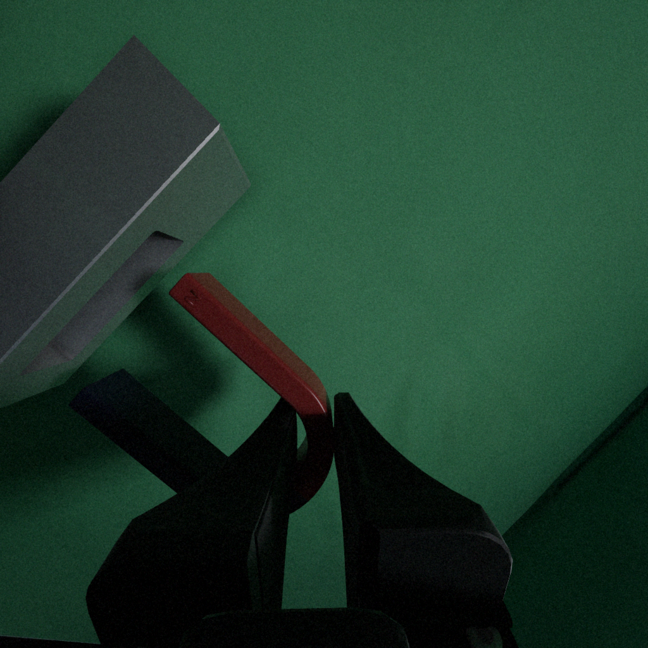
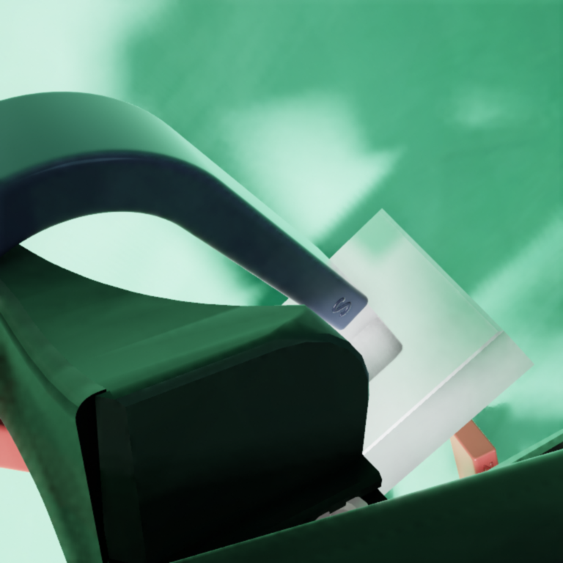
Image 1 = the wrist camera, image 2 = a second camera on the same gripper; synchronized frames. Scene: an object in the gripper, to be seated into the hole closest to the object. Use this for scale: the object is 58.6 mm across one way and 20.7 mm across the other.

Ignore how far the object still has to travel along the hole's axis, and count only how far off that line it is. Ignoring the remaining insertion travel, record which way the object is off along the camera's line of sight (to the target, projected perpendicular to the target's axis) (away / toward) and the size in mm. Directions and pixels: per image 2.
Away, 1.9 mm
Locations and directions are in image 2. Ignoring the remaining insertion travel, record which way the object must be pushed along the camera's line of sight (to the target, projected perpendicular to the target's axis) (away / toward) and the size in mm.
Toward, 1.9 mm
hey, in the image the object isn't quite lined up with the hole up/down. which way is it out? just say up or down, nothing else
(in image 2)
up
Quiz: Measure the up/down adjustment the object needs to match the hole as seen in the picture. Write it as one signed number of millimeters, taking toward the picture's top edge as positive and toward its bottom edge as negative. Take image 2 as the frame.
-3.6 mm
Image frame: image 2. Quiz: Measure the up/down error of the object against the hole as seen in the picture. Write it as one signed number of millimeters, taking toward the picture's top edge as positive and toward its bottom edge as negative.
+3.6 mm
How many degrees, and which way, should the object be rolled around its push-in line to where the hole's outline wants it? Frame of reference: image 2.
4° clockwise.
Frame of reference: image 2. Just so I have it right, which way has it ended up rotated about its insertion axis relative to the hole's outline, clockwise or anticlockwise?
Anticlockwise
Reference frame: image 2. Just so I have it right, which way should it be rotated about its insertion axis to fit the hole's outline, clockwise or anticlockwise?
Clockwise
